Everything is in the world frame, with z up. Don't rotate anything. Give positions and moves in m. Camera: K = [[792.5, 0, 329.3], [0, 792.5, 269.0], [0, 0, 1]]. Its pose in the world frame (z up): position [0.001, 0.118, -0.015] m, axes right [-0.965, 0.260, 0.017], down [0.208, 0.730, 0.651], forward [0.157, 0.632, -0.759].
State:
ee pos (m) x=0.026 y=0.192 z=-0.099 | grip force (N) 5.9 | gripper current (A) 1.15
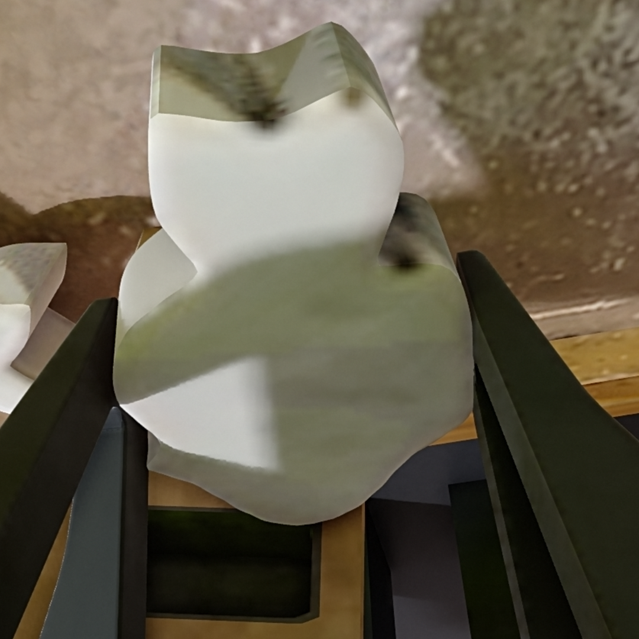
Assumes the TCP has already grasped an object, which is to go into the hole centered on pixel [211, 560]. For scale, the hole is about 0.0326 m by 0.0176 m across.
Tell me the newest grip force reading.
5.9 N

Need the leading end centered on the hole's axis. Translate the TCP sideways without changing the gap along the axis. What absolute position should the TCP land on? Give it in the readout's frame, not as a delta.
x=0.040 y=0.188 z=-0.087

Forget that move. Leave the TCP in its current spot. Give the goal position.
x=0.026 y=0.192 z=-0.099
